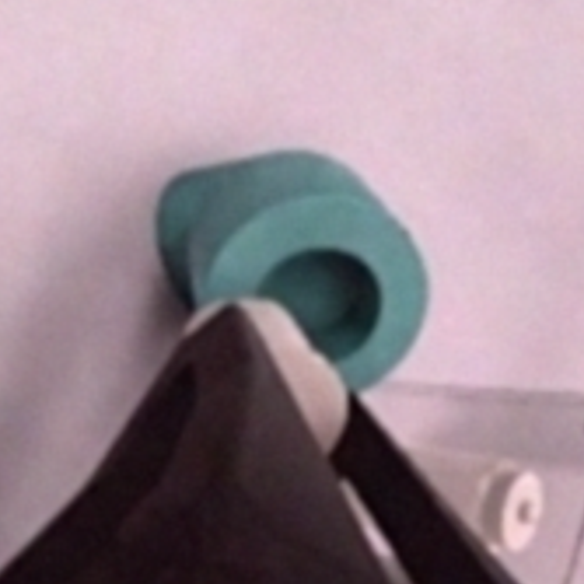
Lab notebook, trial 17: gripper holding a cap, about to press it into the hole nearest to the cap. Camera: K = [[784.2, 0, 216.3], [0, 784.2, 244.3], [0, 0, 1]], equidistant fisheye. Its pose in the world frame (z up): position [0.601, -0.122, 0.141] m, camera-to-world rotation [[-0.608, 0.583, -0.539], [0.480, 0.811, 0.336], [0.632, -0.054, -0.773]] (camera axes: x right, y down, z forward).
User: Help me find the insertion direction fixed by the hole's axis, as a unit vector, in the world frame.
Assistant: [-0.66, -0.04, -0.75]

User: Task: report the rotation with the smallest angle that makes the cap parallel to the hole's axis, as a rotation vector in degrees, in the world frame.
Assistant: [-2, 6, 1]

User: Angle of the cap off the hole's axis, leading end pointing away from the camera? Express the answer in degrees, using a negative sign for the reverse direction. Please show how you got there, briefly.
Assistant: Leading end at [239, 353]
10 mm back along its center line: [249, 376]
If it were straight, that would be at [245, 380]
The difference has a component of 2.4 px towards the camera
At about 4.58 px/mm, that's 2.4 / 4.58 = 0.5 mm
Its back end leans asin(0.5 / 10) = 3° that way, so its leading end points away from the camera
Final answer: 3
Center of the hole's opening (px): [317, 309]
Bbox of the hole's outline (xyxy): [250, 247, 382, 367]
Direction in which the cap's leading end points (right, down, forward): [-0.16, -0.30, 0.94]
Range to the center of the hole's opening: 15.6 cm
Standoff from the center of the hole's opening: 3.6 mm
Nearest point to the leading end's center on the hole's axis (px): [321, 318]
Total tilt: 6°
